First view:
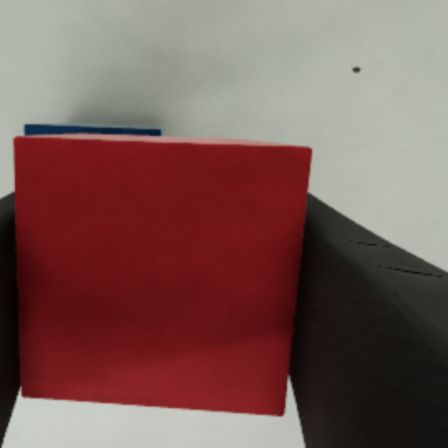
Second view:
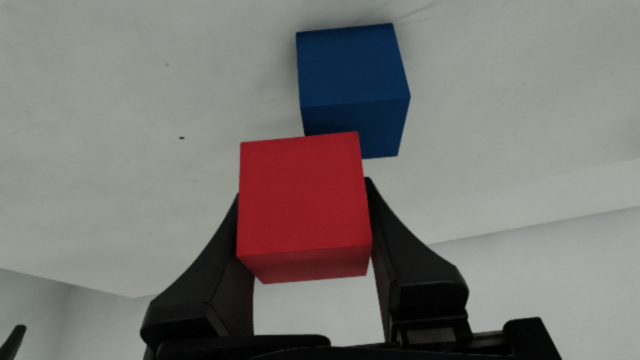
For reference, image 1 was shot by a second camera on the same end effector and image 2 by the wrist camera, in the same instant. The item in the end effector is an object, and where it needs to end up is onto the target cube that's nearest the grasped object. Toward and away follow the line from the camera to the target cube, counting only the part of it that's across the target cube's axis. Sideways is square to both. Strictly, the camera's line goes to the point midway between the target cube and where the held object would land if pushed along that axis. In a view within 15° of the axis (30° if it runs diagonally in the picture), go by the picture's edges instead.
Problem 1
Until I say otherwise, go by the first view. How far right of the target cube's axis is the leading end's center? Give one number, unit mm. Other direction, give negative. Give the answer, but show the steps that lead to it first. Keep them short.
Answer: Leading end at [159, 214], target cube at [91, 194]
Gap along the axis ≈ 15.8 mm
Pushed straight on, it lands at [161, 202]
Its miss has a component of 65.0 px right
Scale that way ≈ 2.72 px/mm
Offset = 65.0 / 2.72 = 23.9 mm
=> 23.9
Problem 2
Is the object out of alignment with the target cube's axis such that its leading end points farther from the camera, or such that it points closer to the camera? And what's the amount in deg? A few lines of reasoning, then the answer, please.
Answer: If it were straight, the object would be seen about 16° from end-on
It's seen about 14° from end-on
Its tail end leans 16 - 14 = 2° closer to the camera, so its leading end points farther from the camera
=> farther, 2 degrees
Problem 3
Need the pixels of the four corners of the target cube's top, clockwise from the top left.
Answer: [22, 123], [162, 128], [156, 262], [26, 255]
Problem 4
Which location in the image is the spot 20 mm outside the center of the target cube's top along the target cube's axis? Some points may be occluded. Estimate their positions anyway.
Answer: [76, 208]
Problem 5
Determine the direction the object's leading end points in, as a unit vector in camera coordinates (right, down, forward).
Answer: [0.05, -0.15, 0.99]
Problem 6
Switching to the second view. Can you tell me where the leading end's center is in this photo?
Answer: [304, 164]
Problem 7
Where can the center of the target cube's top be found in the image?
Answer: [354, 135]
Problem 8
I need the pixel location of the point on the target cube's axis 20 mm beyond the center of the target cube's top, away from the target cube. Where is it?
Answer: [359, 169]
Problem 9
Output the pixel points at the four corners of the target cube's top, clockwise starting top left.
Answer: [299, 107], [412, 96], [398, 157], [308, 165]
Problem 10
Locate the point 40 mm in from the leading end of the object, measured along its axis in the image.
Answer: [308, 245]
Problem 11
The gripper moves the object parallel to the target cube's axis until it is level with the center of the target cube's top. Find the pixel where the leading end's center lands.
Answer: [302, 137]
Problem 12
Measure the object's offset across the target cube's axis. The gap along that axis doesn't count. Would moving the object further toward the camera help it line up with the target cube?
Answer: No
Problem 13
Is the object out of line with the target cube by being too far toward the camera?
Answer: Yes
